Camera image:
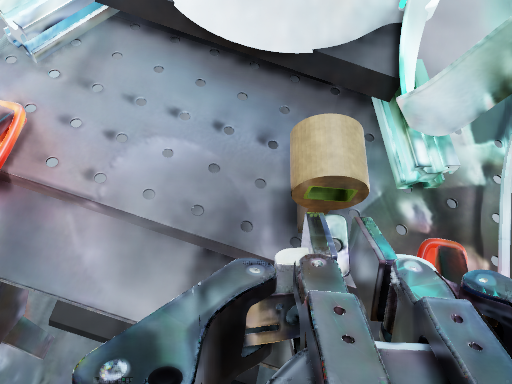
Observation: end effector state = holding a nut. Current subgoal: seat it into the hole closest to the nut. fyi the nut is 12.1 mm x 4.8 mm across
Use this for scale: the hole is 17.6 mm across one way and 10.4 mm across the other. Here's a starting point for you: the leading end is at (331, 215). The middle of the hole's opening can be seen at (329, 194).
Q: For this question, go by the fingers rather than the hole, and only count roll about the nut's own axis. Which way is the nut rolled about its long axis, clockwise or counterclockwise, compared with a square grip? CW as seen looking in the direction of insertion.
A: Counterclockwise

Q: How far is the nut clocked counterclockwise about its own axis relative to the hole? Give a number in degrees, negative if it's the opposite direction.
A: 14

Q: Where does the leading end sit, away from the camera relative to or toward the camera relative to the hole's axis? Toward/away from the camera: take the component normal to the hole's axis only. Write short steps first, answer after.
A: Leading end at (331, 215), hole at (329, 194)
Gap along the axis ≈ 8.5 mm
Pushed straight in, it lands at (330, 196)
Its miss has a component of 2.5 px away from the camera
Scale that way ≈ 1.09 px/mm
Offset = 2.5 / 1.09 = 2.3 mm
=> Away

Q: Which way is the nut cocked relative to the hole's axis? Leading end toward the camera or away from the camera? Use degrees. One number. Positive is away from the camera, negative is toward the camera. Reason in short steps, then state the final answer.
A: If it were straight, the nut would be seen about 66° from end-on
It's seen about 72° from end-on
Its back end leans 72 - 66 = 6° away from the camera, so its leading end points toward the camera
=> -6

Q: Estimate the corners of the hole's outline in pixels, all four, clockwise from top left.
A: (312, 186), (355, 190), (346, 201), (305, 198)

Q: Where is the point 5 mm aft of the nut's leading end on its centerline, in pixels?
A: (331, 227)

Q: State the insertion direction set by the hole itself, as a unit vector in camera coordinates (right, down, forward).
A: [0.02, -0.89, 0.46]

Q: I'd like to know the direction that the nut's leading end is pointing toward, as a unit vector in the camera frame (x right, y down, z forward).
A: [0.00, -0.93, 0.37]
